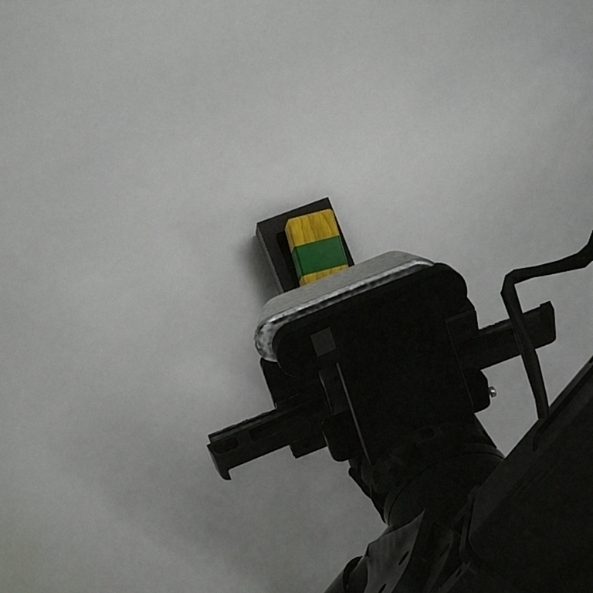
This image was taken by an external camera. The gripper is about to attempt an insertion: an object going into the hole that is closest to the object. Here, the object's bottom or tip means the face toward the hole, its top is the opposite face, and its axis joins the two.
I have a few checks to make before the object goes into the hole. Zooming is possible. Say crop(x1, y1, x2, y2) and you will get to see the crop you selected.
crop(220, 150, 420, 350)
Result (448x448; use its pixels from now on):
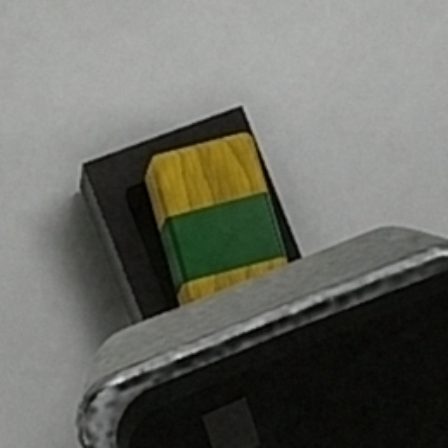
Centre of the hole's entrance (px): (206, 259)
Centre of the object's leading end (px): (217, 251)
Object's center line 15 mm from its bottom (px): (223, 241)

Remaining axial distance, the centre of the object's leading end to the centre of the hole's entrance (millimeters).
Unclear from nearly end-on: roughly 0 to 15 mm. A look from the side would help.
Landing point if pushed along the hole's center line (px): (217, 252)
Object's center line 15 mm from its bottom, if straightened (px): (222, 241)

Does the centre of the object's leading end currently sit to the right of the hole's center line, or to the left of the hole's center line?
Right

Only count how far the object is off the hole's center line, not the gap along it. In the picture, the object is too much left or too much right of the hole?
Too much right

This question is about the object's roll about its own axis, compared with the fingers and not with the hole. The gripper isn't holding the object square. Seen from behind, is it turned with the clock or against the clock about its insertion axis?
It's turned with the clock.

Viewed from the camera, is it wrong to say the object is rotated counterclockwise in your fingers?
Yes

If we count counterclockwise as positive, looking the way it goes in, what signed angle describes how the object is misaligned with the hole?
-6°

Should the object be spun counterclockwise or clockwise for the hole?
Counterclockwise

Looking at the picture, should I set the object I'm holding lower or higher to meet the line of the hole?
lower
